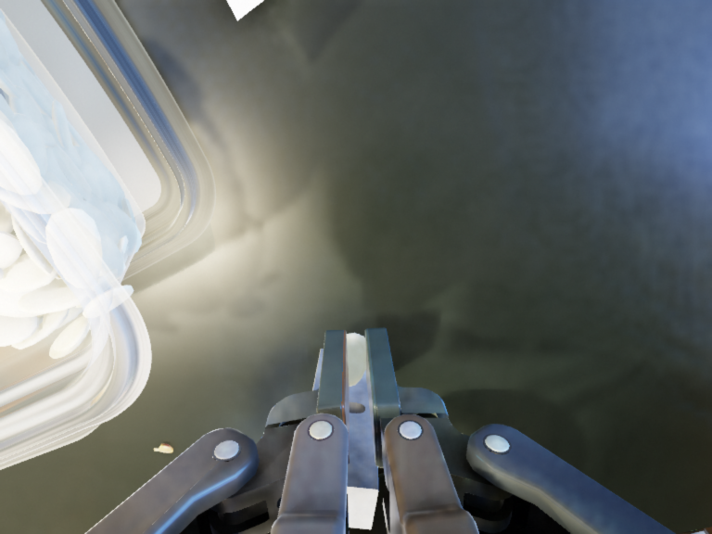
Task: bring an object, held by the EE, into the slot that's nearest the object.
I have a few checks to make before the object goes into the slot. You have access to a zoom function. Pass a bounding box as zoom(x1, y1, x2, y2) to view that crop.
zoom(280, 280, 420, 420)
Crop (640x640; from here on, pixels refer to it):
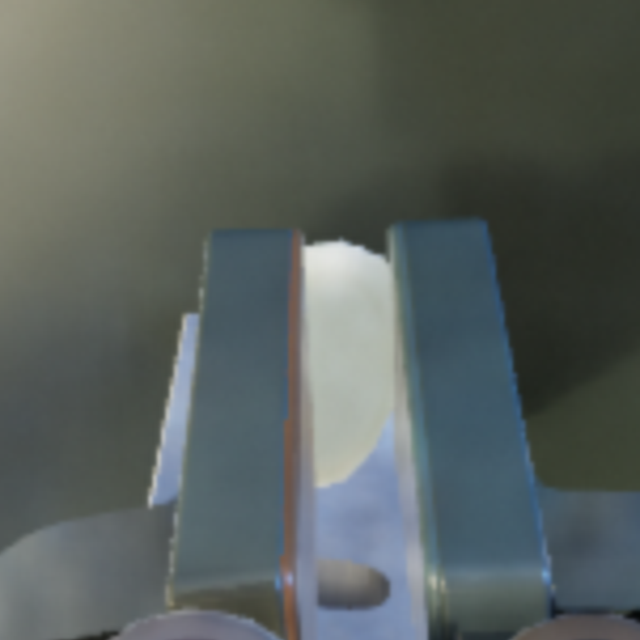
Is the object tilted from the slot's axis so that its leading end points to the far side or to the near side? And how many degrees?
6.5 degrees to the near side
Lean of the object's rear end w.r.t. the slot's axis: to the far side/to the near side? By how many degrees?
6.5 degrees to the far side
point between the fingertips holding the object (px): [328, 352]
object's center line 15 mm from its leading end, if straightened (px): [329, 327]
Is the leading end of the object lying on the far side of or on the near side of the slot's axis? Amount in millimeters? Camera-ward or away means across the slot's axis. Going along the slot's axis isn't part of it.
1 mm to the far side
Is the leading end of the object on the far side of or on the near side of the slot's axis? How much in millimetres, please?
1 mm to the far side
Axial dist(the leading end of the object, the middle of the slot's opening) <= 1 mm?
no
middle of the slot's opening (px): [299, 580]
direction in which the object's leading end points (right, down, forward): [-0.10, 0.93, 0.36]
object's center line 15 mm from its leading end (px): [331, 313]
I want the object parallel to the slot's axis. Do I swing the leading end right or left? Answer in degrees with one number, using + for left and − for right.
-0.3
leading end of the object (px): [311, 485]
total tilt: 6.5 degrees
